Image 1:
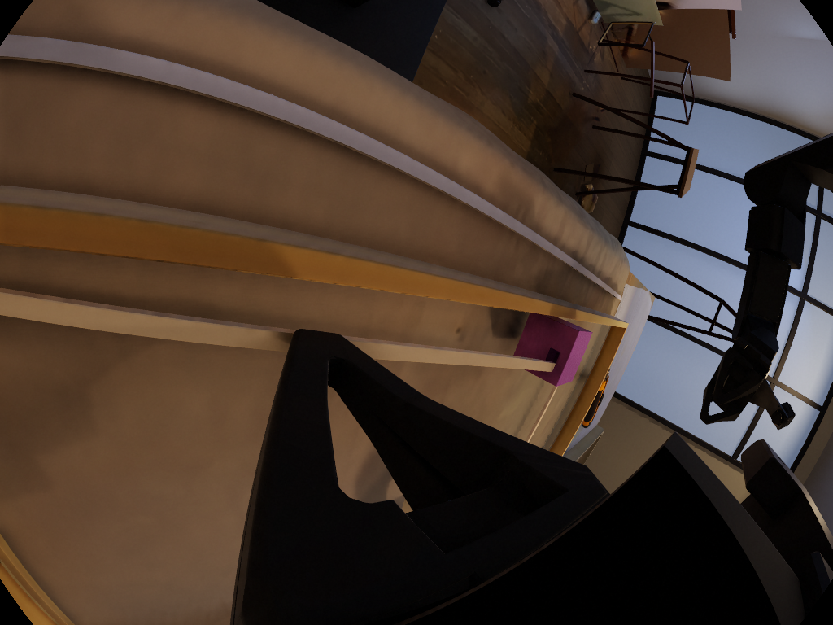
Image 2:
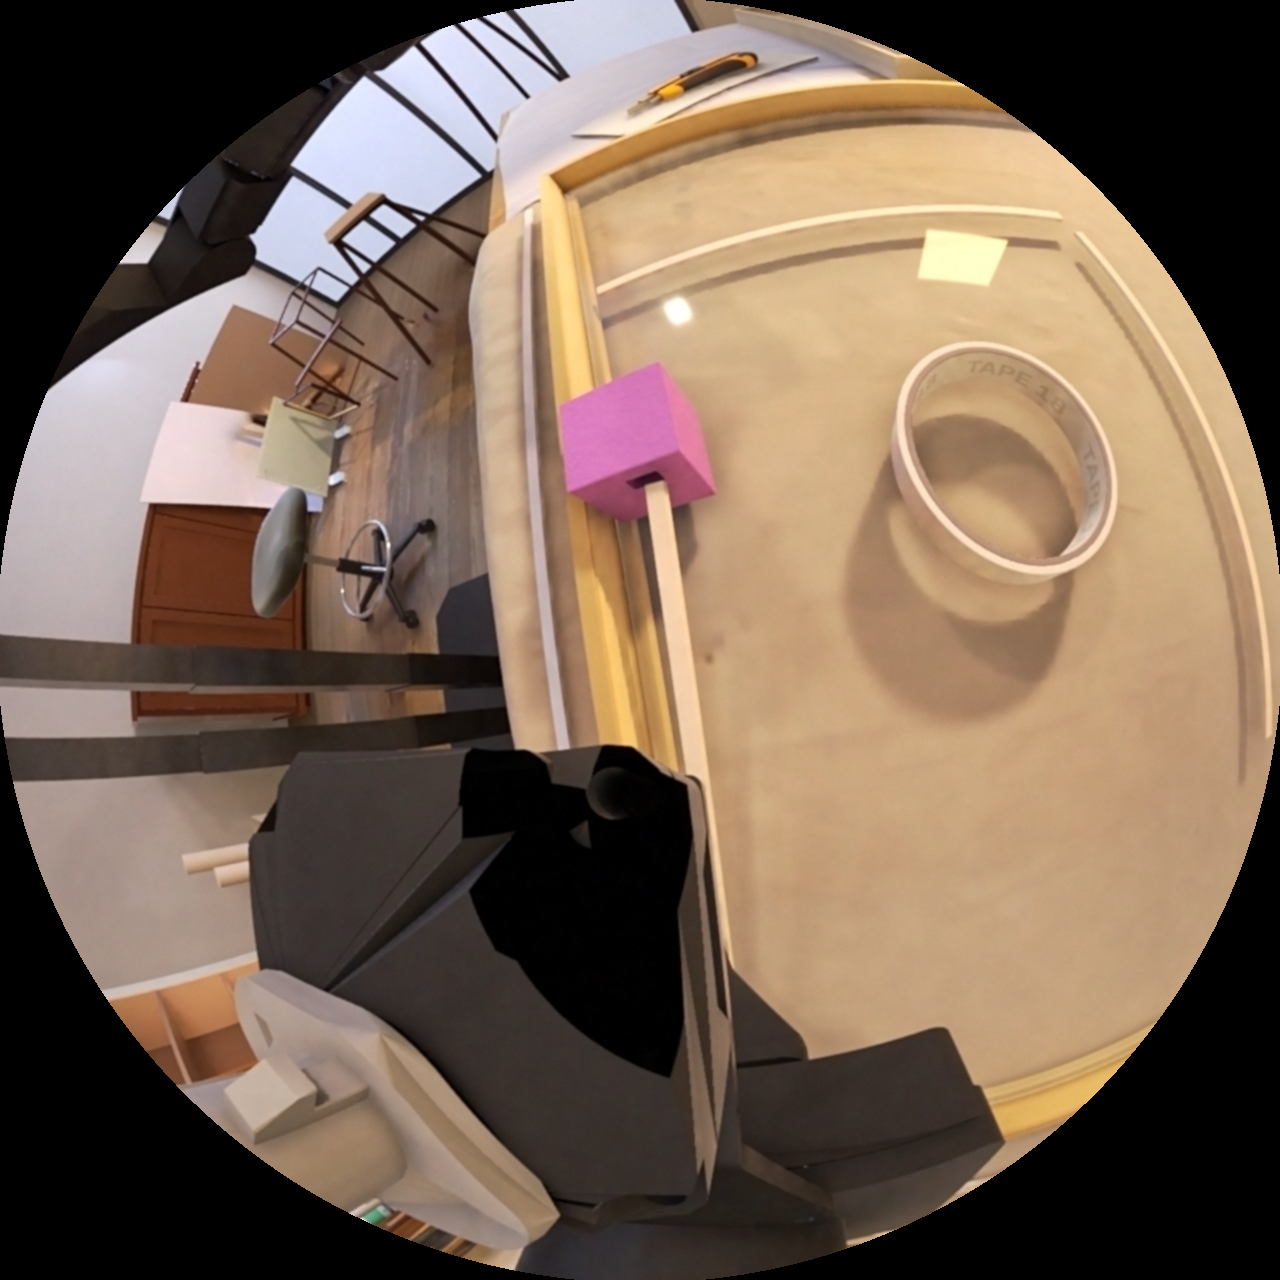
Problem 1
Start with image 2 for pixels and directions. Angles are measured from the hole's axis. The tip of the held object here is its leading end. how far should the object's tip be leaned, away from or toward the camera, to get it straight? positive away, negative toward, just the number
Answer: +7°
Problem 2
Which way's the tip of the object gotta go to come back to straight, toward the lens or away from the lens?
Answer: Away
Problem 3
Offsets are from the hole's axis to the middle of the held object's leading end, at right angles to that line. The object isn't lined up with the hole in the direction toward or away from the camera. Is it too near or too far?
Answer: Too near
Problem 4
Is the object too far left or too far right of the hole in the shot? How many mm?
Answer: Right, 2.8 mm
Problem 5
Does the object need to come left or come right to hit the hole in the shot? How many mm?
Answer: Left, 2.8 mm
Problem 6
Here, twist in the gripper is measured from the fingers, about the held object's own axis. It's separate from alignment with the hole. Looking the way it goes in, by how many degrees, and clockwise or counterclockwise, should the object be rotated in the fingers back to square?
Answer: It should be rotated 16° clockwise back to square.
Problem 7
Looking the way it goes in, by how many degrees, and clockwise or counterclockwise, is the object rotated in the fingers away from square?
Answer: It's rotated 16° counterclockwise away from square.
